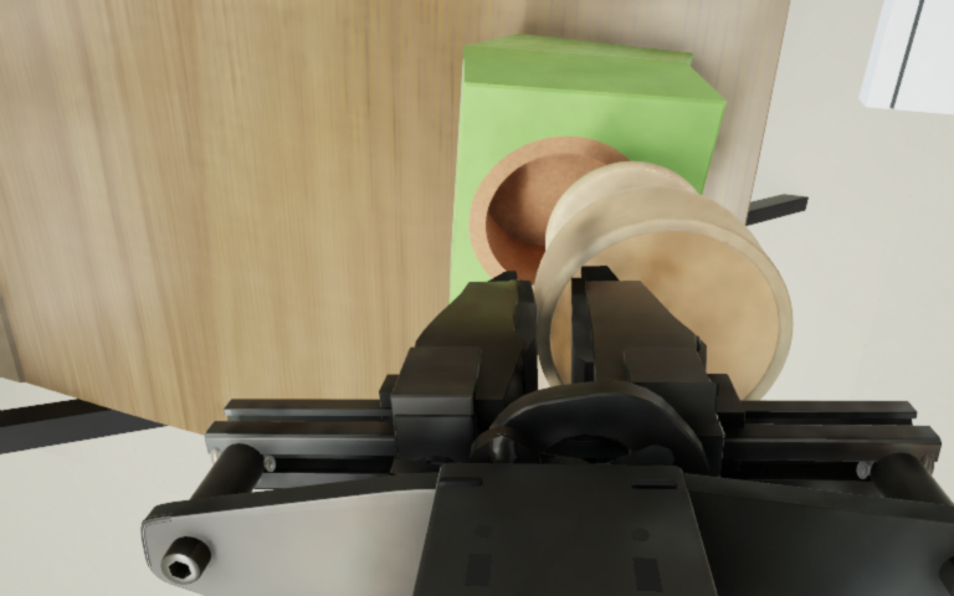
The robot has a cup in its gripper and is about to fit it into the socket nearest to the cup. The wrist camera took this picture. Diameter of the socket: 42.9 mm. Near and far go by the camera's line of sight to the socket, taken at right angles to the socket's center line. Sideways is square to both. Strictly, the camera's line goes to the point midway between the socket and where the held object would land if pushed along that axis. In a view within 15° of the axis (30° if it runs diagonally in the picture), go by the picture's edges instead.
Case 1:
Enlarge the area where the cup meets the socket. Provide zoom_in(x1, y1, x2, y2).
zoom_in(310, 0, 820, 510)
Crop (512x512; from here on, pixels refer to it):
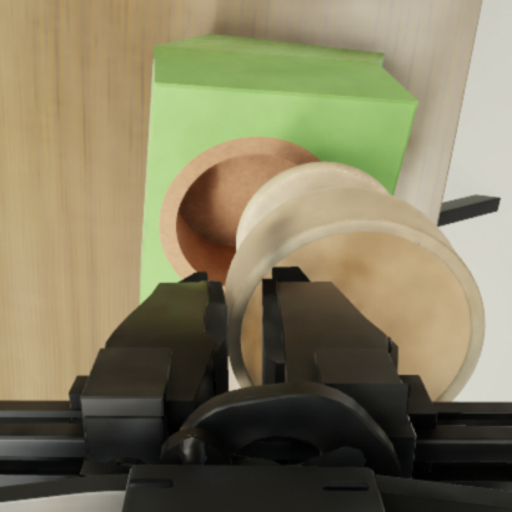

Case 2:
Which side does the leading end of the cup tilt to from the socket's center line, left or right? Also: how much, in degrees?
2° right

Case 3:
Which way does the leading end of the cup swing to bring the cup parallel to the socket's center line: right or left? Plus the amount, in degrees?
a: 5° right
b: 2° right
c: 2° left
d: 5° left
c

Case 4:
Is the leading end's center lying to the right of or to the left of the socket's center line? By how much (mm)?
15.4 mm right

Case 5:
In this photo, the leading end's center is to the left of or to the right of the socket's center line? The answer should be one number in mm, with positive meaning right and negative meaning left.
15.4

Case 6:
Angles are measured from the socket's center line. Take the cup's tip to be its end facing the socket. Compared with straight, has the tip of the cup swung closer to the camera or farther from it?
farther

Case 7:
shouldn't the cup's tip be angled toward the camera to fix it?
yes
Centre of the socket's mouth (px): (251, 225)
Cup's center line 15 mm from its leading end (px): (325, 262)
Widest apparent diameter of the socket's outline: 152 px
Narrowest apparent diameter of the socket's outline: 133 px
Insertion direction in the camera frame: [-0.02, -0.53, 0.84]
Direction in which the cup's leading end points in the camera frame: [0.08, -0.40, 0.91]
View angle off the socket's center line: 27°
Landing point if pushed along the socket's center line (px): (303, 207)
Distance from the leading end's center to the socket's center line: 15.4 mm
